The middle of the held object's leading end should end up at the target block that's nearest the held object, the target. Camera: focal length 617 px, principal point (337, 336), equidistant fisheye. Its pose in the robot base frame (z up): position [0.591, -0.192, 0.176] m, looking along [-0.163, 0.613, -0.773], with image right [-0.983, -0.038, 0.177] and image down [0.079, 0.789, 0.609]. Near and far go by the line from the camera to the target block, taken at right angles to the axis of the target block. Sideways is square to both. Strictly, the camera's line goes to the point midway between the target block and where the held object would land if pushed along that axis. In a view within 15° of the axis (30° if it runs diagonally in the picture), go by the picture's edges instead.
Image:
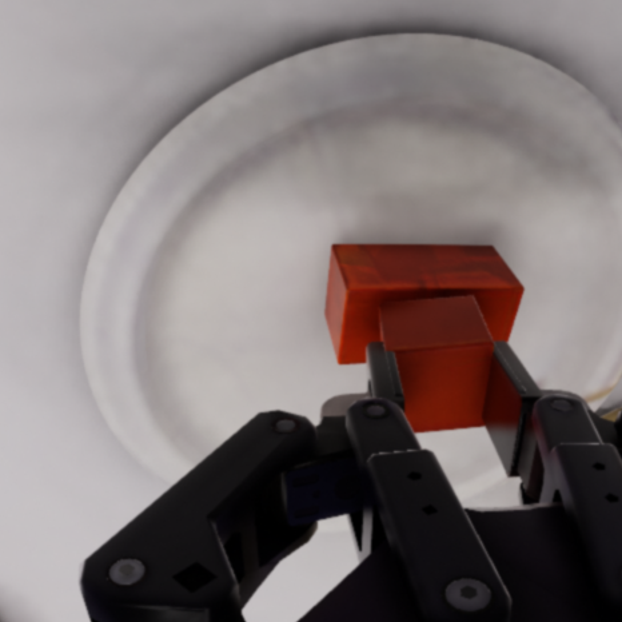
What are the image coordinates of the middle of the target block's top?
(432, 326)
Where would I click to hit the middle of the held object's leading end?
(427, 339)
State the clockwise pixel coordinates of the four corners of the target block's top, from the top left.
(346, 289), (526, 287), (503, 358), (337, 366)
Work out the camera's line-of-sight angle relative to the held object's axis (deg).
32.2°
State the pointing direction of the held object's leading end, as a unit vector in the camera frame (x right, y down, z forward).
[-0.01, -0.51, 0.86]
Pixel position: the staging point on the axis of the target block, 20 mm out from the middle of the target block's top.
(452, 367)
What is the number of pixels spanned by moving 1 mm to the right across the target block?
3.2
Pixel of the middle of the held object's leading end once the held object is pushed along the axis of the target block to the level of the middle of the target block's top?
(423, 329)
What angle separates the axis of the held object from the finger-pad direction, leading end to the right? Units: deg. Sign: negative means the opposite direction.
0.2
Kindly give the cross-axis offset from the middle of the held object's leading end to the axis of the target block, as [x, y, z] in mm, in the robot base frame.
[-3.1, -0.9, 0.0]
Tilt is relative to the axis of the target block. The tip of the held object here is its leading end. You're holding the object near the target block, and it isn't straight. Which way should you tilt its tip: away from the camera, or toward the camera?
toward
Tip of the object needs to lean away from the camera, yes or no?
No
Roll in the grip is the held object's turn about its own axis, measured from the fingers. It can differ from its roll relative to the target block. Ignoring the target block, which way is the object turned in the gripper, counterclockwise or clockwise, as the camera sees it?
It's turned counterclockwise in the gripper.
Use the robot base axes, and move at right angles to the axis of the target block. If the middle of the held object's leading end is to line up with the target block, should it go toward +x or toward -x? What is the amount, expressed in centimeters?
-x, 0.31 cm
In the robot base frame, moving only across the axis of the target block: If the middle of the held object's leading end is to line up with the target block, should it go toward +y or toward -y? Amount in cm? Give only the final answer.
-y, 0.09 cm
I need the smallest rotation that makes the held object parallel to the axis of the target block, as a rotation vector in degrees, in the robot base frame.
[-7, -10, 0]
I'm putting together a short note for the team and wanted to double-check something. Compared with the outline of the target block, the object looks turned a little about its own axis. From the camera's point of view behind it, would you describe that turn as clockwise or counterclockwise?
Counterclockwise
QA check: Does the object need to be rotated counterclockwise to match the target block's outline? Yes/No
No
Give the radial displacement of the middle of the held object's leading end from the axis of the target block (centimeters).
0.32 cm
